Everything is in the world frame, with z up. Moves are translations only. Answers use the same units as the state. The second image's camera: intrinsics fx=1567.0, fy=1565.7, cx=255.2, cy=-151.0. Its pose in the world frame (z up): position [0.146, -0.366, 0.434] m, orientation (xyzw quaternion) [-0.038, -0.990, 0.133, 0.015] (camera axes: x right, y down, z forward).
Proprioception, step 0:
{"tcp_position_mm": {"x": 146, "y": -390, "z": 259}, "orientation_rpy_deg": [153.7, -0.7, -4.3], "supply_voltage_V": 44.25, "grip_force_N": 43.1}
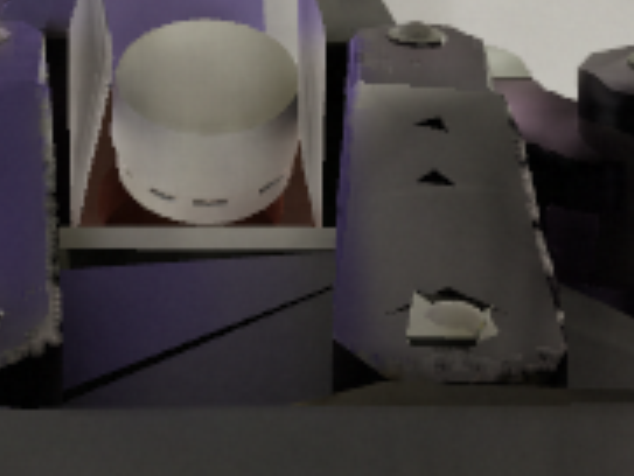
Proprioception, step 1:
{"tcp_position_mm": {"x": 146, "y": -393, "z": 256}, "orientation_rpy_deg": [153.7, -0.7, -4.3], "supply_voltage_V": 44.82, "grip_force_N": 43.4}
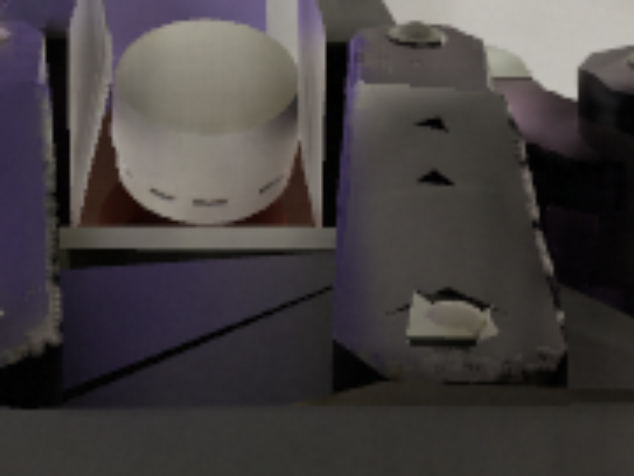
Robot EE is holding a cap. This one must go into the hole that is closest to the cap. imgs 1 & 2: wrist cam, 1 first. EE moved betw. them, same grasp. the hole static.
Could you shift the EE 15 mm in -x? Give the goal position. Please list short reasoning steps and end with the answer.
Now at {"x": 146, "y": -393, "z": 256}
Move by {"x": -15, "y": 0, "z": 0}
x: 146 - 15 = 131
y: -393 + 0 = -393
z: 256 + 0 = 256
Answer: {"x": 131, "y": -393, "z": 256}
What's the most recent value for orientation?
[153.7, -0.7, -4.3]
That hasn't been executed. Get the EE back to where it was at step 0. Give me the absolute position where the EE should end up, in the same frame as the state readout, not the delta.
{"x": 146, "y": -390, "z": 259}
